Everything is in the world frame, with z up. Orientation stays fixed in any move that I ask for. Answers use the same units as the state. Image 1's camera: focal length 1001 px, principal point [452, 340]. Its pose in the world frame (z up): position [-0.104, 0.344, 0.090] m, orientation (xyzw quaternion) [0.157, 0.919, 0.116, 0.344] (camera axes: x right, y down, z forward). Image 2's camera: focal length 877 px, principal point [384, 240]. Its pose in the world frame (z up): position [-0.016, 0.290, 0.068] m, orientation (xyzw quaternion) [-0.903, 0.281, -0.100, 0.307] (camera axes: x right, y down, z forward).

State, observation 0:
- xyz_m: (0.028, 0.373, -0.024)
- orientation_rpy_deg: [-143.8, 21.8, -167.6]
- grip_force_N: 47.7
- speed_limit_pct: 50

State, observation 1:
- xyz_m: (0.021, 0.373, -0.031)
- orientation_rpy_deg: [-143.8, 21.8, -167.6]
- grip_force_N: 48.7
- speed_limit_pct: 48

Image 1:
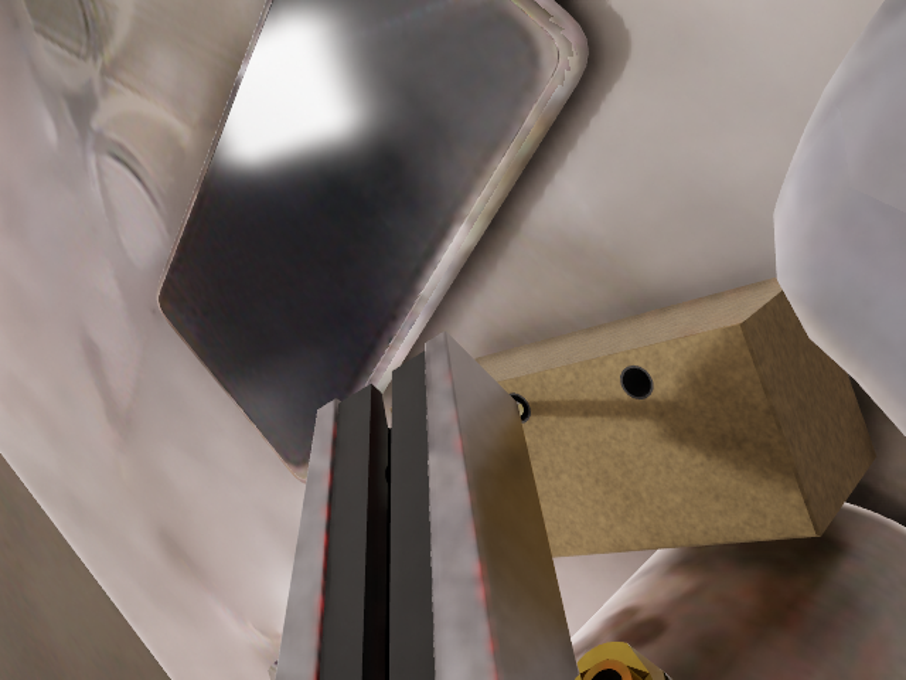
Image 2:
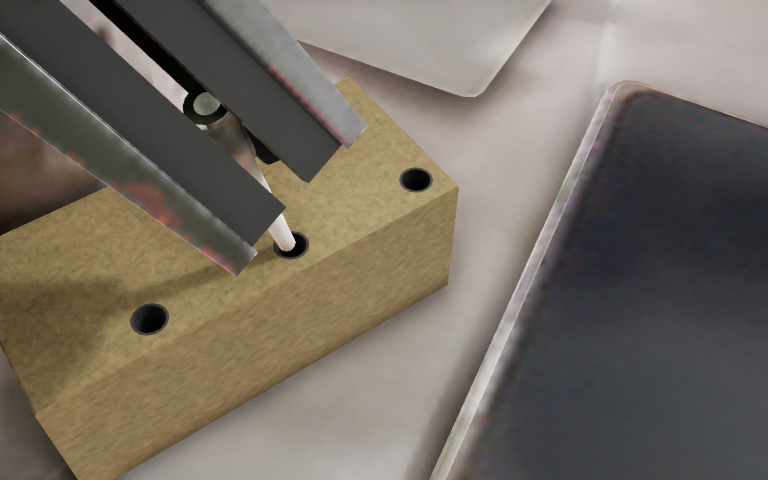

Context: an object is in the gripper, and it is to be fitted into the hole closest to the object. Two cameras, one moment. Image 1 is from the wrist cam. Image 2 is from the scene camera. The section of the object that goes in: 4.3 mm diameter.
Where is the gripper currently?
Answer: (0.021, 0.373, -0.031)

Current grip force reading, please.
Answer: 48.7 N

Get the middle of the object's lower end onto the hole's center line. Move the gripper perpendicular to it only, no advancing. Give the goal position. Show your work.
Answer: Now at (0.021, 0.373, -0.031)
Move by (0.001, 0.000, 0.000)
x: 0.021 + 0.001 = 0.022
y: 0.373 + 0.000 = 0.373
z: -0.031 + 0.000 = -0.031
So: (0.022, 0.373, -0.031)
